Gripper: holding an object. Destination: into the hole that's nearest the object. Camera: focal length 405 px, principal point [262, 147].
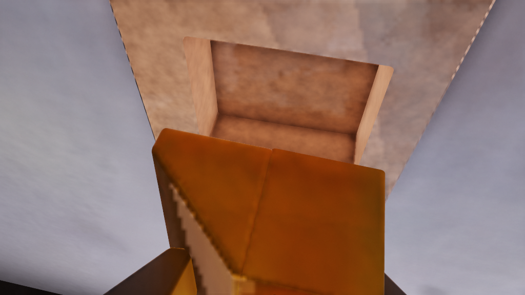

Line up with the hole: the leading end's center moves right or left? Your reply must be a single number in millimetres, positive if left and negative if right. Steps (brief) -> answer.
Leading end at [263, 210], hole at [280, 120]
Gap along the axis ≈ 21.4 mm
Pushed straight in, it lands at [284, 115]
Its miss has a component of 2.8 px right
Scale that way ≈ 4.99 px/mm
Offset = 2.8 / 4.99 = 0.6 mm
Answer: 0.6
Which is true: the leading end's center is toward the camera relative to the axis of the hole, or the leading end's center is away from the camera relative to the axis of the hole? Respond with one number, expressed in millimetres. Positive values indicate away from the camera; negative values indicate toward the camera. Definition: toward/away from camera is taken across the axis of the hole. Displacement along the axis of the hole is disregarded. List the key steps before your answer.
Leading end at [263, 210], hole at [280, 120]
Gap along the axis ≈ 21.4 mm
Pushed straight in, it lands at [284, 115]
Its miss has a component of 6.0 px toward the camera
Scale that way ≈ 3.23 px/mm
Offset = 6.0 / 3.23 = 1.9 mm
Answer: -1.9
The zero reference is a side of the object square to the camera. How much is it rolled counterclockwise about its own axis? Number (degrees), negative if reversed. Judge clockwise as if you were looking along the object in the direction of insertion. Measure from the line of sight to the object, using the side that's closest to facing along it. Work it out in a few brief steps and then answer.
Across its leading end, its midline runs from [172, 190] to [357, 230]
Square to the camera, that would run from [172, 187] to [356, 233]
So it's rolled about 3° counterclockwise
Answer: 3
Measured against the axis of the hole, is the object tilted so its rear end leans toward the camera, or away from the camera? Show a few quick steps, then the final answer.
If it were straight, the object would be seen about 63° from end-on
It's seen about 57° from end-on
Its rear end leans 63 - 57 = 6° toward the camera, so its leading end points away from the camera
Answer: toward
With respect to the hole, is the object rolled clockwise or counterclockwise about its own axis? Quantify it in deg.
clockwise, 2 degrees
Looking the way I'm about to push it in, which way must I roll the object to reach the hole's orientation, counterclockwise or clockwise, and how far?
Counterclockwise, 2°.
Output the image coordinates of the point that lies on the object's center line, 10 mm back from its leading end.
[250, 264]
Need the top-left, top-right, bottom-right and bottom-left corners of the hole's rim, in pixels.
[181, 35], [395, 66], [352, 182], [203, 156]
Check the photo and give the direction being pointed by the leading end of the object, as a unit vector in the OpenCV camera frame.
[0.20, -0.72, 0.67]
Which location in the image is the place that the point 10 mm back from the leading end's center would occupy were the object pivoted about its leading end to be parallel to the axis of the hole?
[250, 267]
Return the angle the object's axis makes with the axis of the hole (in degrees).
7 degrees
